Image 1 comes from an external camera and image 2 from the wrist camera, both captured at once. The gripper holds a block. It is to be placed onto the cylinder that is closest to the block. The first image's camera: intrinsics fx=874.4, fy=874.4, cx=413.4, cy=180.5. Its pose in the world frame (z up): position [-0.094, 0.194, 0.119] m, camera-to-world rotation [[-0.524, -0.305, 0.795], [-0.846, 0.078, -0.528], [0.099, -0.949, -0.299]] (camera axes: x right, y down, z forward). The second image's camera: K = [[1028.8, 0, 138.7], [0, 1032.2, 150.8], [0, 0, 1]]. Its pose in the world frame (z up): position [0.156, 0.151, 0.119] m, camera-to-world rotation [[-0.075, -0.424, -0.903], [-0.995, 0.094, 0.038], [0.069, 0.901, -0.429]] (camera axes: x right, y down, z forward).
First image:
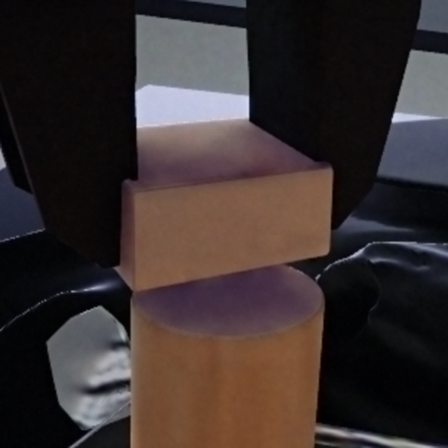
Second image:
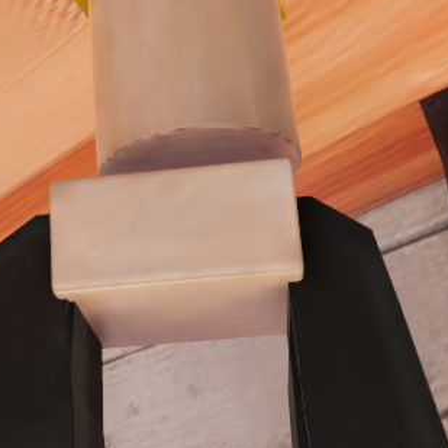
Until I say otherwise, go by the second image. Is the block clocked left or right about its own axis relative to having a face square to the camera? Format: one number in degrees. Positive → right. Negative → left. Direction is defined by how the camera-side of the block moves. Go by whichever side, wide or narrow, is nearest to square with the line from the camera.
-4

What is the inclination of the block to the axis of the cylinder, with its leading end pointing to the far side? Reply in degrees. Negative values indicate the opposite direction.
0

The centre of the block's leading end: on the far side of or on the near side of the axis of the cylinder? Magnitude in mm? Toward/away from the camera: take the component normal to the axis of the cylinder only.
5.4 mm to the near side

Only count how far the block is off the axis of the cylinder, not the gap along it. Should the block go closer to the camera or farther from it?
Farther

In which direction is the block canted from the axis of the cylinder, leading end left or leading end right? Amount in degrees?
1° right

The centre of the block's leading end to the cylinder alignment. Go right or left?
right

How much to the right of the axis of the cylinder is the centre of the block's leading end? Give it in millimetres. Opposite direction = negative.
-3.3
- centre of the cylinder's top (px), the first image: (230, 292)
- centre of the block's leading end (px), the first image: (199, 238)
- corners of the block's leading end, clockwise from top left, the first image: (71, 219), (247, 195), (331, 257), (133, 295)
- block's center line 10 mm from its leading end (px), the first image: (199, 176)
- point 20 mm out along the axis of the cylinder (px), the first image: (235, 168)
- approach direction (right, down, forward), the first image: [-0.10, 0.95, 0.30]
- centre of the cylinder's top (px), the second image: (199, 173)
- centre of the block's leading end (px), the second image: (179, 209)
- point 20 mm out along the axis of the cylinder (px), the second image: (214, 310)
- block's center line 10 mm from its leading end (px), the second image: (184, 280)
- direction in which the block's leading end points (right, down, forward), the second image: [-0.05, -0.91, 0.42]
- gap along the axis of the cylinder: 7.3 mm
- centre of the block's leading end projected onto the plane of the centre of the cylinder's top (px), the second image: (175, 160)
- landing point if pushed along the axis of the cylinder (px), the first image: (197, 281)
